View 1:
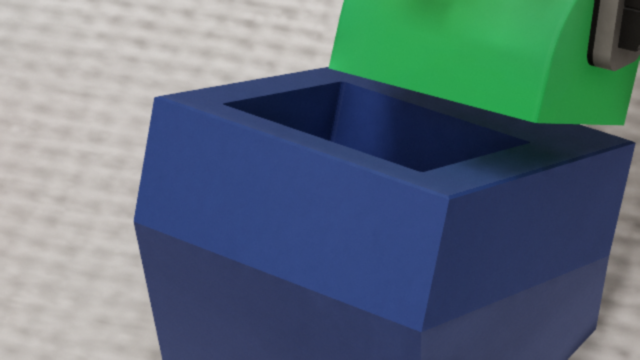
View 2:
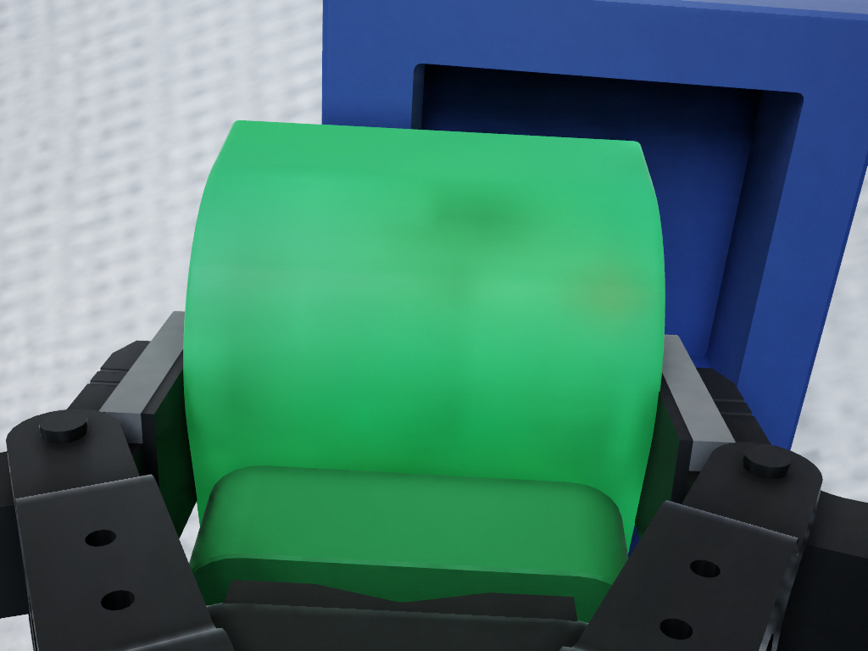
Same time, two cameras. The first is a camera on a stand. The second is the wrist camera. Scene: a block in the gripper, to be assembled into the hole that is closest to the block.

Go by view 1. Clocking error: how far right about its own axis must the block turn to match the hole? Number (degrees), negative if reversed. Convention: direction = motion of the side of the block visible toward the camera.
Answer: -1

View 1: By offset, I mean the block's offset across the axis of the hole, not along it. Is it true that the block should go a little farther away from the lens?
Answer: Yes

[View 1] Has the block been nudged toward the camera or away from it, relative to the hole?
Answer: Toward it

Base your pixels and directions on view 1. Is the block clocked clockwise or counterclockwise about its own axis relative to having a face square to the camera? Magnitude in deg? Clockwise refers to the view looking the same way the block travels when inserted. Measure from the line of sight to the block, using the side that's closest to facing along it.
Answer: Clockwise, 25 deg

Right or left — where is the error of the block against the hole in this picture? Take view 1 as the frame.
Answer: Right

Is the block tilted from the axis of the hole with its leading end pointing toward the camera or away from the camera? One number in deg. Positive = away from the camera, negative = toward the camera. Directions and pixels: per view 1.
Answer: -8
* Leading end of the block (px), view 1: [479, 97]
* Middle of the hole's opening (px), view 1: [379, 123]
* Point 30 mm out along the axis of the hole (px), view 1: [400, 18]
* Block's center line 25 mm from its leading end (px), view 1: [499, 7]
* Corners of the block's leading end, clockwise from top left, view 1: [326, 67], [430, 75], [625, 125], [535, 123]
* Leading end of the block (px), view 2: [428, 301]
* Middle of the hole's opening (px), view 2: [583, 256]
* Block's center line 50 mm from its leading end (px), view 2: [413, 518]
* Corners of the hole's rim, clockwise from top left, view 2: [414, 62], [805, 93], [728, 423], [397, 393]
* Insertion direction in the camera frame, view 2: [0.07, -0.46, 0.89]
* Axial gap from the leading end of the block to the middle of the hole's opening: 14.7 mm
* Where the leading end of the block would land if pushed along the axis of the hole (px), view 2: [435, 265]
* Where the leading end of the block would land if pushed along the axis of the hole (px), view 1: [468, 148]
